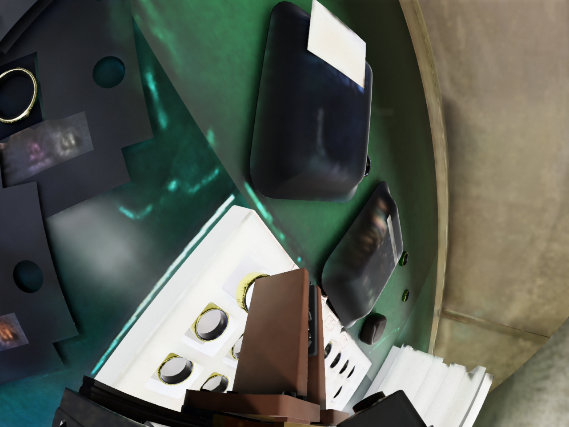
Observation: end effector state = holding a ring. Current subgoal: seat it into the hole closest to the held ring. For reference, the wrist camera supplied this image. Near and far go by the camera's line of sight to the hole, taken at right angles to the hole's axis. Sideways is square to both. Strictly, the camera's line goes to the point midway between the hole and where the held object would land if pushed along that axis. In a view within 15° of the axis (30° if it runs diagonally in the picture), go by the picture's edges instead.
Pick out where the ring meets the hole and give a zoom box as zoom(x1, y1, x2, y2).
zoom(180, 230, 290, 340)
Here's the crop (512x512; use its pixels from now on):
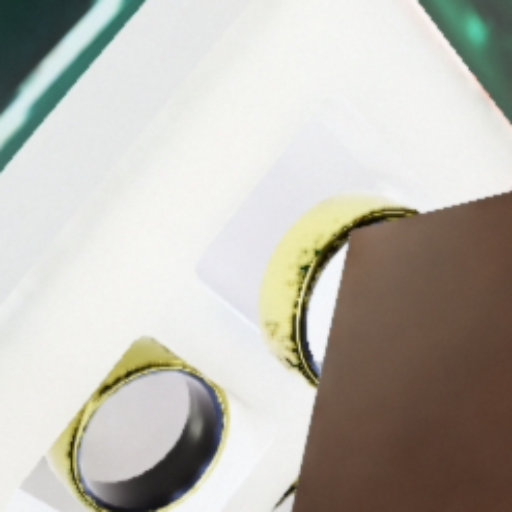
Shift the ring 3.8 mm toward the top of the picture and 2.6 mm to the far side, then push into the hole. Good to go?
Yes. It's already straight, so go ahead.
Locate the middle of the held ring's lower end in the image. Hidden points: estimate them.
[338, 284]
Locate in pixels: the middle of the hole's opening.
[325, 240]
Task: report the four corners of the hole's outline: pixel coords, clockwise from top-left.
[334, 89], [443, 210], [319, 377], [189, 272]
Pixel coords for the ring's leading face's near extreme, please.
[271, 246]
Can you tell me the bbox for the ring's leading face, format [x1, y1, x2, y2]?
[254, 188, 414, 377]
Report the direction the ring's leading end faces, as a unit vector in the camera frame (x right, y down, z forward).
[-0.70, -0.13, 0.70]
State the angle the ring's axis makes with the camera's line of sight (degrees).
45 degrees
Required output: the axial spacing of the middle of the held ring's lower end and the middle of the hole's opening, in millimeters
8.2 mm
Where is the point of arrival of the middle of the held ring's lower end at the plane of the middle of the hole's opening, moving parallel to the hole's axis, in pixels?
[296, 259]
